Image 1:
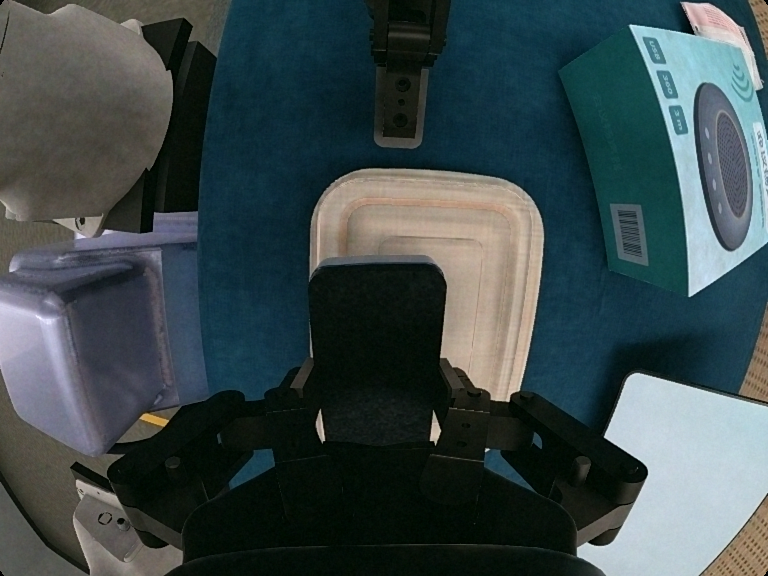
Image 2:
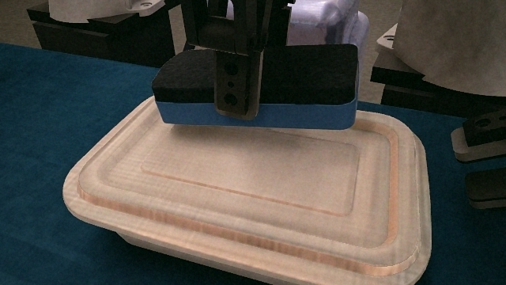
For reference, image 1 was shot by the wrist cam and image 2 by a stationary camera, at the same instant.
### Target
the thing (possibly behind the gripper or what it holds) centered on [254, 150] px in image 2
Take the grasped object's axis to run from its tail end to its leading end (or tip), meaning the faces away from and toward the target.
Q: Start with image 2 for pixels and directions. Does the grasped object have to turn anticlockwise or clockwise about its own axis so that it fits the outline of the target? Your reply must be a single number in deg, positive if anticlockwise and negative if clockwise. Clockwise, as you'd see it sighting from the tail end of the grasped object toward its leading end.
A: -2
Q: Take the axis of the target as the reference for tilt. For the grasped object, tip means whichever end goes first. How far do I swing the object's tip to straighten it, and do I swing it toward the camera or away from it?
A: 2°, away from the camera
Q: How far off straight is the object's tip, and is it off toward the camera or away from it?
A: 2°, toward the camera
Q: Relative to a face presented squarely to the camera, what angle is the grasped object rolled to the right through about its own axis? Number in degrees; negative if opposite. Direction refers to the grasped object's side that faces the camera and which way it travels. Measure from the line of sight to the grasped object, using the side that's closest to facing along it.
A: -21
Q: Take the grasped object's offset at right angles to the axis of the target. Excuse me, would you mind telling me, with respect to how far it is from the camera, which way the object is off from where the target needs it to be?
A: Too far from the camera
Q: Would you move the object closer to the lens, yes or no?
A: Yes
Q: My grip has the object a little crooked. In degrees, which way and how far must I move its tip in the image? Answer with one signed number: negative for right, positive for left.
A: 7°
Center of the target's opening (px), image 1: (425, 341)
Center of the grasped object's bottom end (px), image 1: (376, 364)
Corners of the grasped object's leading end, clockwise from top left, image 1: (314, 254), (438, 254), (421, 439), (332, 440)
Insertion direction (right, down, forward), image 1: [-0.03, -0.23, 0.97]
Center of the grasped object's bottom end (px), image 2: (256, 102)
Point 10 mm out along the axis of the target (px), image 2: (253, 136)
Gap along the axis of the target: 0.014 m
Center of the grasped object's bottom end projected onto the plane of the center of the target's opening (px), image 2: (256, 122)
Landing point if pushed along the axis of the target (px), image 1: (376, 353)
